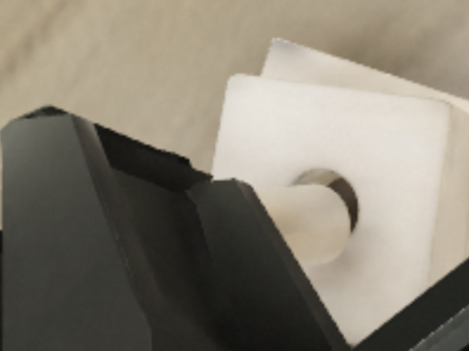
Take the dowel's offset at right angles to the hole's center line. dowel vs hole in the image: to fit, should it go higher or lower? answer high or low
high
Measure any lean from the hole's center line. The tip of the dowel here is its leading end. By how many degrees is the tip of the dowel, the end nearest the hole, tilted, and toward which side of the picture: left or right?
17° to the right
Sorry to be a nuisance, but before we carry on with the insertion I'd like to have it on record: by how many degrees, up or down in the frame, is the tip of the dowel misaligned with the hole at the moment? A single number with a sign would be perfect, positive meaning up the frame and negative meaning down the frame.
+5°
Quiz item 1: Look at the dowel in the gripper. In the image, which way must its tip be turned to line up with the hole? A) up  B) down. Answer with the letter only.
B
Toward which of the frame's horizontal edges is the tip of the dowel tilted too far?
Toward the top edge
